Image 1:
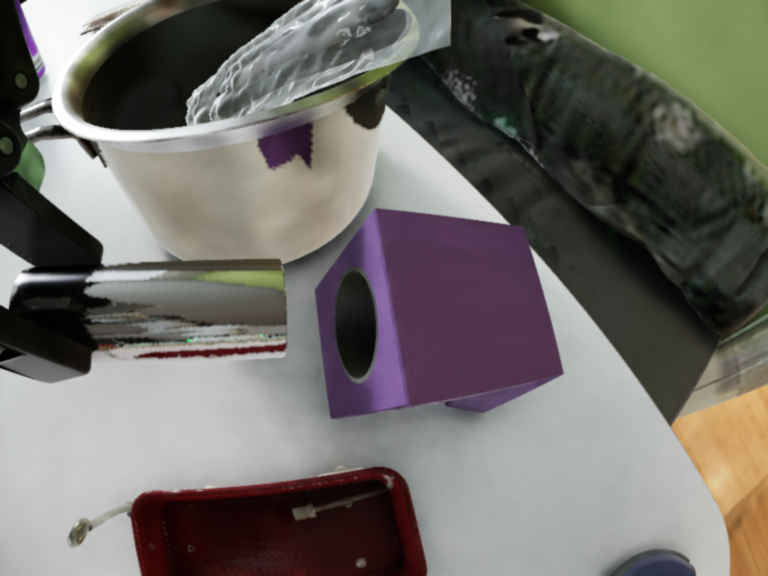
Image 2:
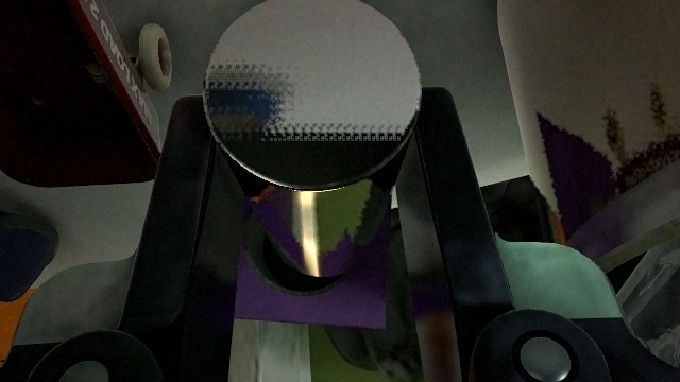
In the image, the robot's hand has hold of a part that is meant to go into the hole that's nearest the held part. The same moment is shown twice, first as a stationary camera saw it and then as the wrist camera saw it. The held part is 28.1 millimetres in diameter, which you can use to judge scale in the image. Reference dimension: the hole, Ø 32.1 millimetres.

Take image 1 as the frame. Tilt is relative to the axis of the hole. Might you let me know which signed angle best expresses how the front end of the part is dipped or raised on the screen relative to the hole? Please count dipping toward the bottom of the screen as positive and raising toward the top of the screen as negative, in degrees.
-2°

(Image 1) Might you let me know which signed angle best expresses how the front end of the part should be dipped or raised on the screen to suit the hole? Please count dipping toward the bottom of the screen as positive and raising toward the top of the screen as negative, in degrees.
+2°

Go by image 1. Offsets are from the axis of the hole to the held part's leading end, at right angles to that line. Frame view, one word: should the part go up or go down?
down

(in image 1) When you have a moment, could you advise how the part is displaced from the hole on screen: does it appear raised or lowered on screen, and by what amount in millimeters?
Raised, 5.4 mm

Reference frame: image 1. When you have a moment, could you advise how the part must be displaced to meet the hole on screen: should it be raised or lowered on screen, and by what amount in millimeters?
Lowered, 5.4 mm

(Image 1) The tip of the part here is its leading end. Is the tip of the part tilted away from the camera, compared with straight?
No

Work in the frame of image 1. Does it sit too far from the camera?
Yes.

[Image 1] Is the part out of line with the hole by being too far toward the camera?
No
